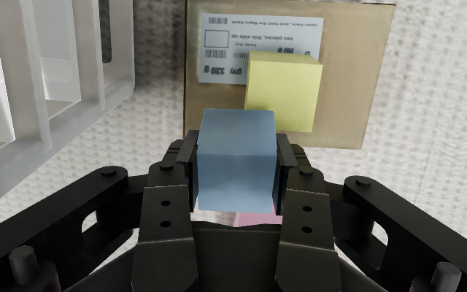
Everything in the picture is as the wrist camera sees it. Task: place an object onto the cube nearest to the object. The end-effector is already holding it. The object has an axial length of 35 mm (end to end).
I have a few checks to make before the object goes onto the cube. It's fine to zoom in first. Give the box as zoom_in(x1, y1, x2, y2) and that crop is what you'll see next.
zoom_in(120, 0, 370, 250)
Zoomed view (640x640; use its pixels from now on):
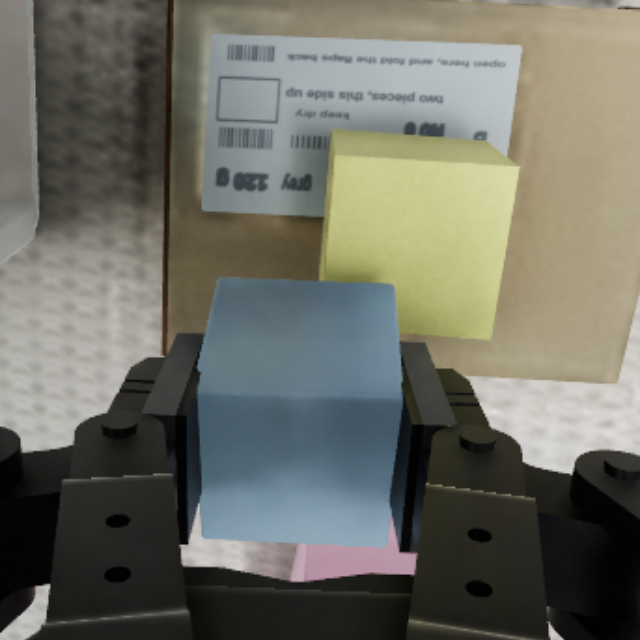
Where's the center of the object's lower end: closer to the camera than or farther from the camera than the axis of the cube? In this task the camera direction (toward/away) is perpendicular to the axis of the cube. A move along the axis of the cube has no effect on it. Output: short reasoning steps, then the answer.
Leading end at (304, 352), cube at (415, 250)
Gap along the axis ≈ 5.5 mm
Pushed straight on, it lands at (304, 342)
Its miss has a component of 81.2 px farther from the camera
Scale that way ≈ 4.75 px/mm
Offset = 81.2 / 4.75 = 17.1 mm
Answer: Farther
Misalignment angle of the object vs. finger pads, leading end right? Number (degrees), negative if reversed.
2
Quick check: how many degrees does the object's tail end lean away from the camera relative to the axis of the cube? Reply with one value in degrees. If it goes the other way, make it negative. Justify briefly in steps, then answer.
Leading end at (304, 352)
30 mm back along its center line: (296, 453)
If it were straight, that would be at (298, 419)
The difference has a component of 36.0 px farther from the camera
At about 5.24 px/mm, that's 36.0 / 5.24 = 6.9 mm
Its tail end leans asin(6.9 / 30) = 13° that way, so its leading end points closer to the camera
Answer: 13
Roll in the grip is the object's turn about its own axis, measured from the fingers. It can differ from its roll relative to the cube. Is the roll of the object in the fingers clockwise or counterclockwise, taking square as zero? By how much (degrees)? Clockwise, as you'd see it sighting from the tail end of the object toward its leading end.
Counterclockwise, 1 deg
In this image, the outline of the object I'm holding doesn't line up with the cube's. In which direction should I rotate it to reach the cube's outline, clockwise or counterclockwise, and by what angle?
Clockwise, 2°.
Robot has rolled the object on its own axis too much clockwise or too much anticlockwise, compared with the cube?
anticlockwise
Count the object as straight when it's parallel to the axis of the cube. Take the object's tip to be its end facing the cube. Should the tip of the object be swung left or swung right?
It should be swung left.
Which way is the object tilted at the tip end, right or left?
Right
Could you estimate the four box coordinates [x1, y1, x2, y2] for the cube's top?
[318, 152, 521, 341]
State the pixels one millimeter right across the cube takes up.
5.2
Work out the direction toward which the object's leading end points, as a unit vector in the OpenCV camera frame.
[0.05, -0.60, 0.80]
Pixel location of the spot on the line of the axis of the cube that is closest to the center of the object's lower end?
(418, 258)
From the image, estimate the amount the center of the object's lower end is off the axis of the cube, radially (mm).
29.2 mm
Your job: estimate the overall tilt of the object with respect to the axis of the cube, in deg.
13 deg
